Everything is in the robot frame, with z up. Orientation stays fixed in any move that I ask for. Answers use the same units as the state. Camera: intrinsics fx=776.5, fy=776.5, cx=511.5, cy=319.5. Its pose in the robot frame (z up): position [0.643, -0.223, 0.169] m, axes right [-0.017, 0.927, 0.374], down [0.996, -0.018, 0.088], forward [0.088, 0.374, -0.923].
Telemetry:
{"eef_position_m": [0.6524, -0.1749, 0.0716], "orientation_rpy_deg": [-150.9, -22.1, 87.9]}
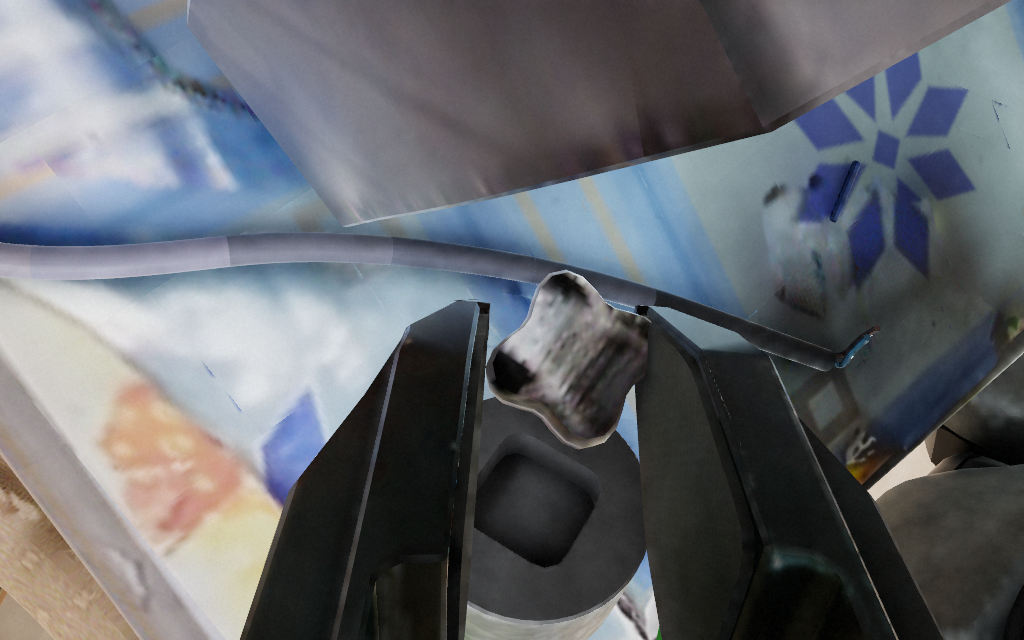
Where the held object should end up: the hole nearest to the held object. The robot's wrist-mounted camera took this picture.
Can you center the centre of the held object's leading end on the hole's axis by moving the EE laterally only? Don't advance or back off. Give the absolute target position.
[0.6575, -0.1786, 0.0753]
